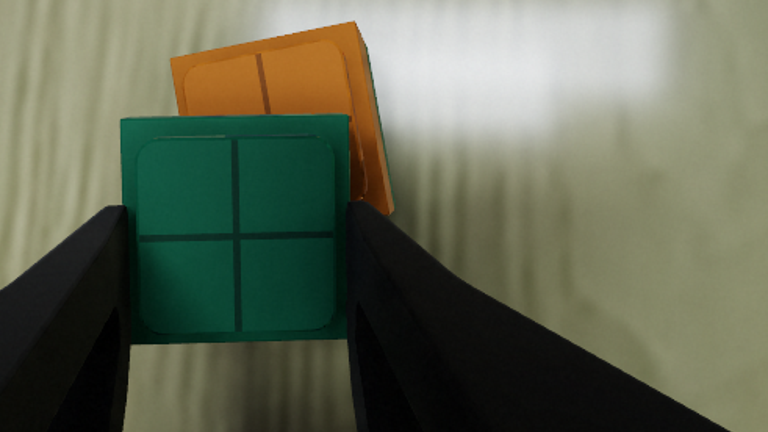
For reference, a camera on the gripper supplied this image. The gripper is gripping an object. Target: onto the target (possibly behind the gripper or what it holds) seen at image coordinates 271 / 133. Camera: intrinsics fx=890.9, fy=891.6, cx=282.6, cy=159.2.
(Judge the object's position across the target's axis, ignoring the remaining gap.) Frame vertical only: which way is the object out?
Toward the bottom

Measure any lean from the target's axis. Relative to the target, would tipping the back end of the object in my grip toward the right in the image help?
No

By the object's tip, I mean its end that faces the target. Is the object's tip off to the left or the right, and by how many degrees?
The left, 12°

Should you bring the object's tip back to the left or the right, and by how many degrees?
The right, 12°

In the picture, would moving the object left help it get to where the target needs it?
No

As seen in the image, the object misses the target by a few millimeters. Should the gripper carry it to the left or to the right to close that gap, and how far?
To the right, 3.6 mm

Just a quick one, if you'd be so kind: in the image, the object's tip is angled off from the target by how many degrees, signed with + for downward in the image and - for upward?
-6°

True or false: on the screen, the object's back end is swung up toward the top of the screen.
False

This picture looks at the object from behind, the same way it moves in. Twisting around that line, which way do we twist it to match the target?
Counterclockwise.

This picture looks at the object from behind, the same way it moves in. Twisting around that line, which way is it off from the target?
Clockwise.
